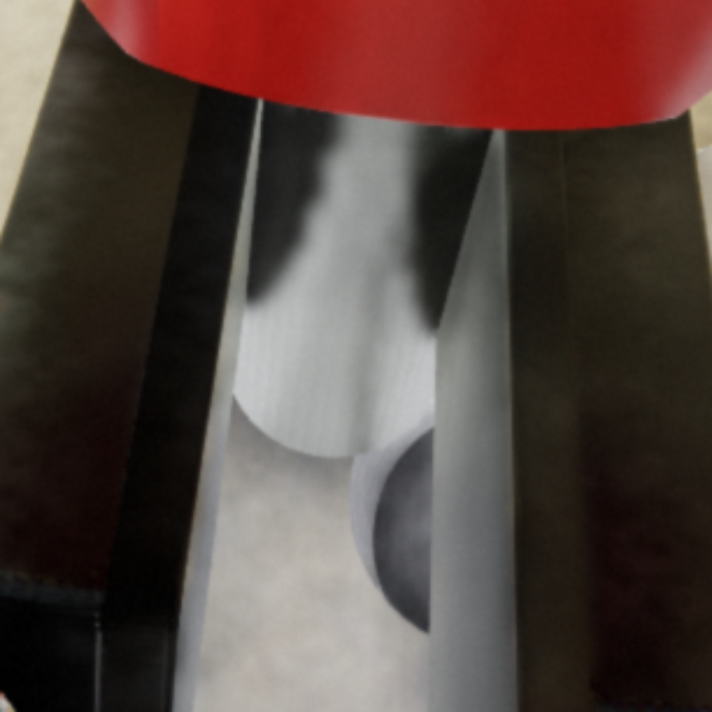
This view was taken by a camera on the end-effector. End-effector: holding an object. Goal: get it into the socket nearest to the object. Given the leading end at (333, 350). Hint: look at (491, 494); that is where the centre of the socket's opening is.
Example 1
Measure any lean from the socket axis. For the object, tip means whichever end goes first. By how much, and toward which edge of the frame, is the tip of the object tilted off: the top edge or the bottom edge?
9° toward the bottom edge
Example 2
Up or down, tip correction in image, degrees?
Up 9°
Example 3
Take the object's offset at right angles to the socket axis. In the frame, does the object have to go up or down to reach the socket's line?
It has to go down in the frame.
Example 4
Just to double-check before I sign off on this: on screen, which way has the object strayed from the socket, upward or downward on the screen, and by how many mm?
Upward, 6.6 mm
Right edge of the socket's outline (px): (635, 493)
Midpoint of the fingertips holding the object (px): (363, 92)
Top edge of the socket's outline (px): (489, 348)
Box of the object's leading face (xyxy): [223, 246, 441, 460]
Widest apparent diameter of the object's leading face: 220 px
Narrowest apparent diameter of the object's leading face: 213 px
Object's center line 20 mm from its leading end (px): (361, 178)
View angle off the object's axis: 21°
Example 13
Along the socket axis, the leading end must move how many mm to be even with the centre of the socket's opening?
Can't tell exactly when looking along the axis: probably 0 to 12 mm. A look from the side would help.
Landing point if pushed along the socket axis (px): (337, 360)
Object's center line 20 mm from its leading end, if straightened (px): (292, 252)
